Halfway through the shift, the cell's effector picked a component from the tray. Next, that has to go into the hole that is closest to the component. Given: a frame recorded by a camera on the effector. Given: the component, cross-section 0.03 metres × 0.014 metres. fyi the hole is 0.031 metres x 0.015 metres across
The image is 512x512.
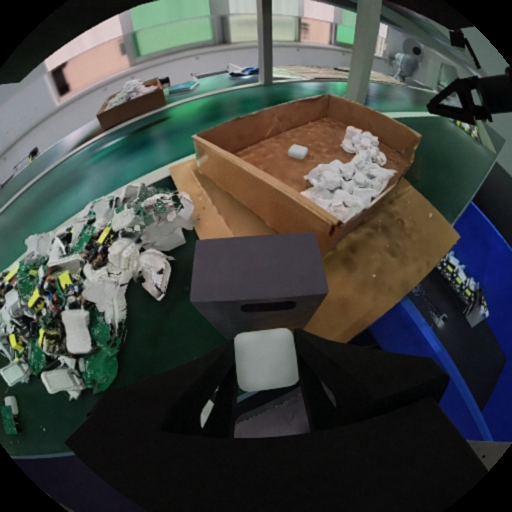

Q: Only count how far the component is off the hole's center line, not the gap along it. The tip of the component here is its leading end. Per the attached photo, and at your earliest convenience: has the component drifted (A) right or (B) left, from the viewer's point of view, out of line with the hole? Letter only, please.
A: B

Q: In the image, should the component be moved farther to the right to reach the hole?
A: Yes

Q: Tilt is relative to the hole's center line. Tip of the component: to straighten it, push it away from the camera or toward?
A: Away

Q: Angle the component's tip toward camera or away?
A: away

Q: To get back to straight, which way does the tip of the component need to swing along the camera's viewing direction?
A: Away from the camera

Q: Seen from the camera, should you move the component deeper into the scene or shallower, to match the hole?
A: Deeper

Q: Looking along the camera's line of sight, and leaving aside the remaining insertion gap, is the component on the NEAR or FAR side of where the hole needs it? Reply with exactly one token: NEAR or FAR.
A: NEAR

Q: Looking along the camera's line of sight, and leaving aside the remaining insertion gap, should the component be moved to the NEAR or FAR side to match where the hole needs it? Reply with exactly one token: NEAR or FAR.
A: FAR

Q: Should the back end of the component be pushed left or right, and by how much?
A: Left, 4°
